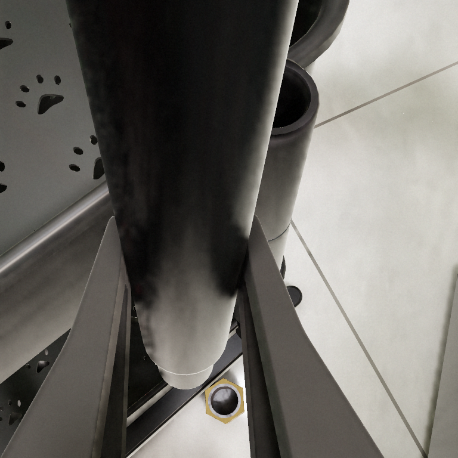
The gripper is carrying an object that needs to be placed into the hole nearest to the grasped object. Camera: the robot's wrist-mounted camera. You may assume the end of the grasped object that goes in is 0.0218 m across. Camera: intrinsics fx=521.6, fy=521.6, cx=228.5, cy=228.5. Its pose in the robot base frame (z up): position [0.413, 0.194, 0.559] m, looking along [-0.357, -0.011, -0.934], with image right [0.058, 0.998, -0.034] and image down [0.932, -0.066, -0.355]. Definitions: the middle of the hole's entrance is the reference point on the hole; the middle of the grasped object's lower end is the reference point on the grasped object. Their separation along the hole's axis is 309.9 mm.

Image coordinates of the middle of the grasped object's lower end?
[185, 361]

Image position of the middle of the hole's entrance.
[224, 400]

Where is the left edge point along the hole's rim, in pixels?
[210, 400]

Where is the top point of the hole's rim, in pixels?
[224, 386]

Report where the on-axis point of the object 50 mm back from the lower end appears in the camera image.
[185, 314]

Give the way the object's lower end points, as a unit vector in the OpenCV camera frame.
[-0.07, 0.50, 0.86]

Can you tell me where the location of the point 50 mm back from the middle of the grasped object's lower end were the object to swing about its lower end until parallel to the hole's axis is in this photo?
[167, 341]

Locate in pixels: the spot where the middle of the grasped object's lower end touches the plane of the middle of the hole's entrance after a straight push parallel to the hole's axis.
[222, 400]

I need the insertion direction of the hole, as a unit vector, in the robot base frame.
[0.00, 0.00, -1.00]

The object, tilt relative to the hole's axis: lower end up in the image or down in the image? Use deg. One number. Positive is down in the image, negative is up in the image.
10

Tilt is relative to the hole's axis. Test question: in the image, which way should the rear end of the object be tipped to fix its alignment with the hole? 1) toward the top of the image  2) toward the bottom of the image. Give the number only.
2

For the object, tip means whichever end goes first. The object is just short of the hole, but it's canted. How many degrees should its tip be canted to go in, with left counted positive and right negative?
-6°

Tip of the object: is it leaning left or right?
Left.

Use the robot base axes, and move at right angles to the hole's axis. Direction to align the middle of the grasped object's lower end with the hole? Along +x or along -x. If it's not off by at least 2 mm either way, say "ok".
ok

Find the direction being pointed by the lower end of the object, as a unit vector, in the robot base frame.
[0.16, -0.11, -0.98]

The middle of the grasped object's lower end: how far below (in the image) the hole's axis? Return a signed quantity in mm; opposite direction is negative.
0.0

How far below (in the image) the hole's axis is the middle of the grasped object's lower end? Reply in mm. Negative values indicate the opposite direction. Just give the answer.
0.0
